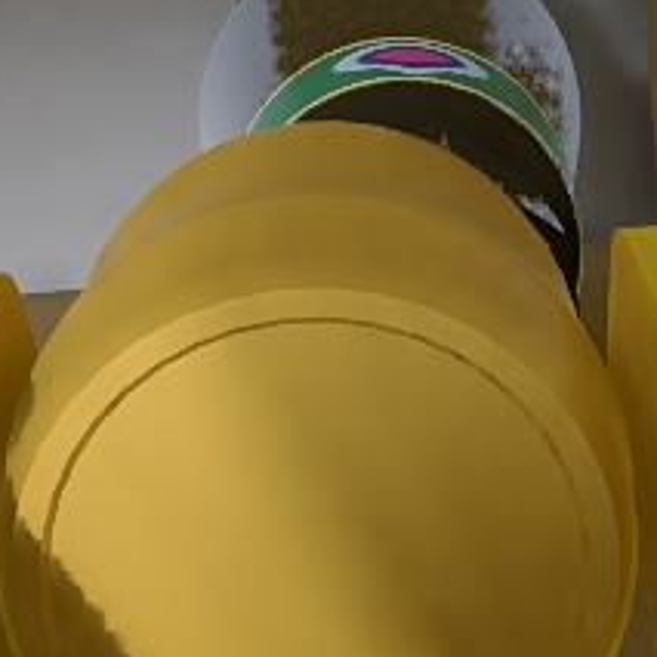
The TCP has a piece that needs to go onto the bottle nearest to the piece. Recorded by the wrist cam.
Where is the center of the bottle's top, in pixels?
(416, 330)
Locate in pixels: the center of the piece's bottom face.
(328, 365)
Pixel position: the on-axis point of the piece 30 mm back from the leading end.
(319, 548)
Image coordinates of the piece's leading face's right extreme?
(576, 361)
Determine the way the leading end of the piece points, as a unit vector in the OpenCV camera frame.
[-0.05, -0.25, 0.97]
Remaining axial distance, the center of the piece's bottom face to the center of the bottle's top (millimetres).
Hard to tell when looking along the axis: about 17 to 32 mm. A look from the side would help.
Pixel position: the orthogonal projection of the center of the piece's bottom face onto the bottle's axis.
(424, 400)
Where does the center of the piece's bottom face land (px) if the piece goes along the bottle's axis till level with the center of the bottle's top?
(334, 300)
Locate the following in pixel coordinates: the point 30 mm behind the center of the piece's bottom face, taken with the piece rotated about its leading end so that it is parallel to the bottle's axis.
(315, 517)
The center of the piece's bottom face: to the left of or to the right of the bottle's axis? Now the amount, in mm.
left, 6 mm
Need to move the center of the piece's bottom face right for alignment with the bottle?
yes
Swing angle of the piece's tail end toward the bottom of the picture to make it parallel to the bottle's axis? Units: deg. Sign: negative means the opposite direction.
-3.2
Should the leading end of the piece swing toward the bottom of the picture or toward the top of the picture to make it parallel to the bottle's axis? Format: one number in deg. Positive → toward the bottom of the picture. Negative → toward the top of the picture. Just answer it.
3.2
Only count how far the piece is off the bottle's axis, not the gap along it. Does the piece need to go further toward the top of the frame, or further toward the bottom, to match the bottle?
Further toward the bottom
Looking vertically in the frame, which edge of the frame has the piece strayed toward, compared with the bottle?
The top edge
